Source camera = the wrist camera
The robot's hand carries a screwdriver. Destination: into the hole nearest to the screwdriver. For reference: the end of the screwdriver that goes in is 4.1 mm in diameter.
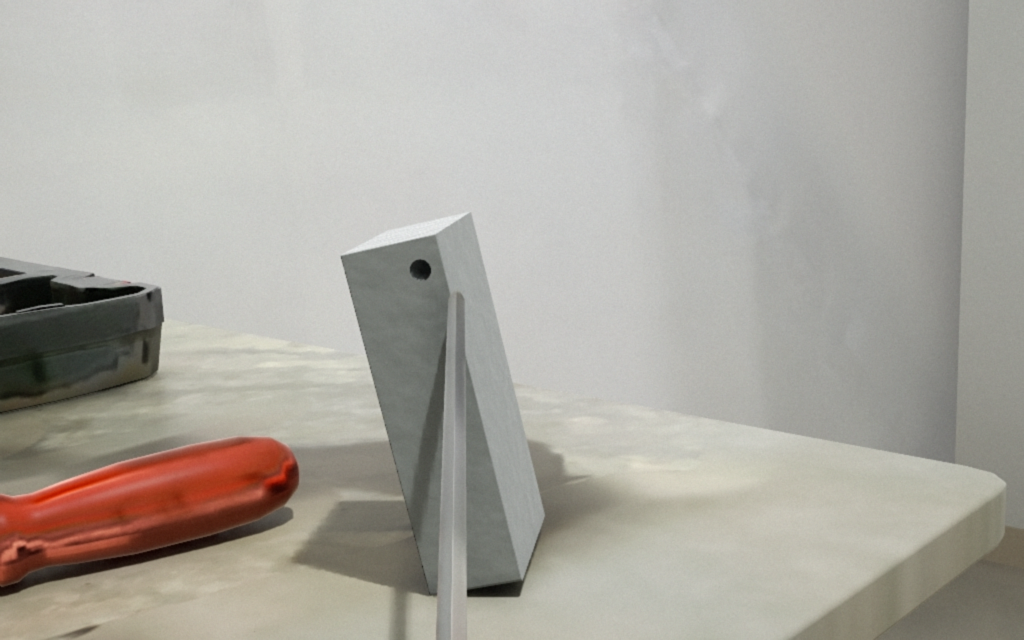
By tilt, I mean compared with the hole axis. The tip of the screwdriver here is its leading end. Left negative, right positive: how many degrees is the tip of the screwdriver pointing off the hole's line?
-10.5°

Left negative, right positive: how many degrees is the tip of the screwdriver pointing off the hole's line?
-10.5°

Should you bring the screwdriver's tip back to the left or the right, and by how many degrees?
The right, 10.5°

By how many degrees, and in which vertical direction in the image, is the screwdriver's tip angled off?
7.9° up

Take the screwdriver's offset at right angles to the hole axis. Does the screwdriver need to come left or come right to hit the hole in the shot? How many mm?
Left, 9.3 mm

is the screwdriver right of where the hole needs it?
yes

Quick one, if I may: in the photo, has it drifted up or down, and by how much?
Down, 5.1 mm

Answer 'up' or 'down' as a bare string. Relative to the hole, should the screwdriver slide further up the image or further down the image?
up
